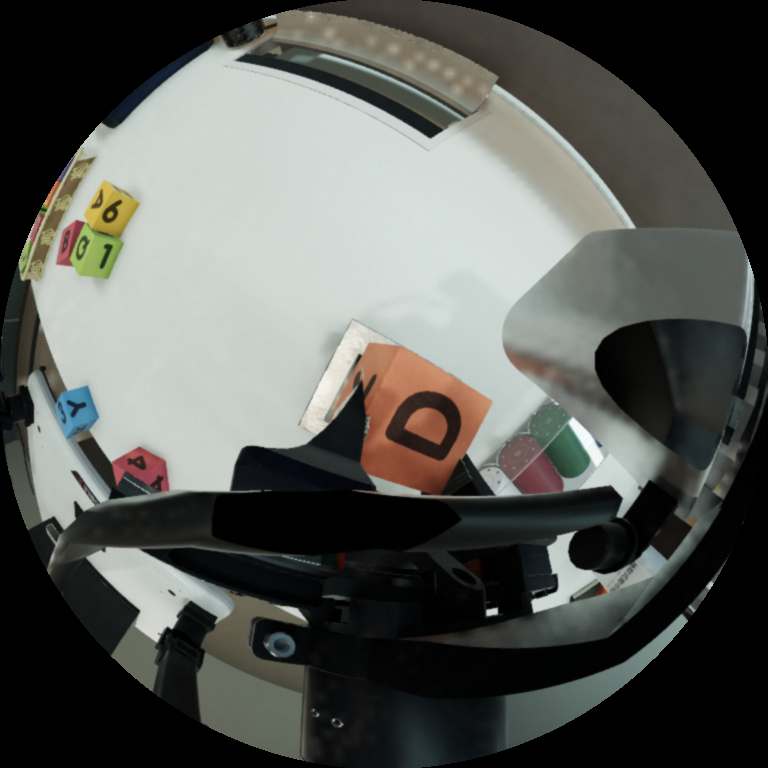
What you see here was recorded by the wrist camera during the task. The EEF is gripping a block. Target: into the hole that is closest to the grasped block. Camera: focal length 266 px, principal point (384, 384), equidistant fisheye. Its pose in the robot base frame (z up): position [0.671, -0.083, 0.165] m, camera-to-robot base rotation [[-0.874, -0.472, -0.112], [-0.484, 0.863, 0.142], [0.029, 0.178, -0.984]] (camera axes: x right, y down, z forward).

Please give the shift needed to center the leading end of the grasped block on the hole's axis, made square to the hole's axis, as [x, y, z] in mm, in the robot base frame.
[1.5, 11.2, 0.0]
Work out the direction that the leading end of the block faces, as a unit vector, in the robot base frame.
[0.22, 0.12, -0.97]
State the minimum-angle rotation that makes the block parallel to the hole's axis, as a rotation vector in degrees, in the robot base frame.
[-7, 13, 0]
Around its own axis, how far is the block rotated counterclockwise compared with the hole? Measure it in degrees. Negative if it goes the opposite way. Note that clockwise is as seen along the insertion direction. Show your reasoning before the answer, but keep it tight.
Across its leading end, its midline runs from (367, 438) to (406, 363)
Matched to the hole, that would run from (366, 438) to (406, 363)
So it's rolled about 0°
Final answer: 0
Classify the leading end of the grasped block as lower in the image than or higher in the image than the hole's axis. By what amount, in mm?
higher, 9.0 mm
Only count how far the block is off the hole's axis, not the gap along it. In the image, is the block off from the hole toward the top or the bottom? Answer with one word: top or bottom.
top
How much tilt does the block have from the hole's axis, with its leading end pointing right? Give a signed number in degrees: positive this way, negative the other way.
-15
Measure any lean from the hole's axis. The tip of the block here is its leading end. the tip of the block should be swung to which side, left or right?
right
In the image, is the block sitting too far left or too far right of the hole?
Right
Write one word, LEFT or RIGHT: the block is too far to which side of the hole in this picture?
RIGHT
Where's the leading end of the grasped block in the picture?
(386, 401)
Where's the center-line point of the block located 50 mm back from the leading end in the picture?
(423, 430)
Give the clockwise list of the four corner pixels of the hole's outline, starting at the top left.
(358, 352), (428, 391), (390, 454), (322, 420)
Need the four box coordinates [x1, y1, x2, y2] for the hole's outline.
[322, 352, 428, 454]
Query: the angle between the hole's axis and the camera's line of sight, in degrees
15°
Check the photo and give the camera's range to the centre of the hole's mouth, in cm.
17.5 cm
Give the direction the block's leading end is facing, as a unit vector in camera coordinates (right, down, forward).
[-0.28, -0.17, 0.94]
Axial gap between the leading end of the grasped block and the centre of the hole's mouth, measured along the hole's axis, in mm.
Can't tell exactly at this size: about 7 to 25 mm. A closer look would help.
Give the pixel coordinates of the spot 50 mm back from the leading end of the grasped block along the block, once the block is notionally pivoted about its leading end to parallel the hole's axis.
(391, 432)
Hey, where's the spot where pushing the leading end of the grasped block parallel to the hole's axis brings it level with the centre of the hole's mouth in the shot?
(385, 393)
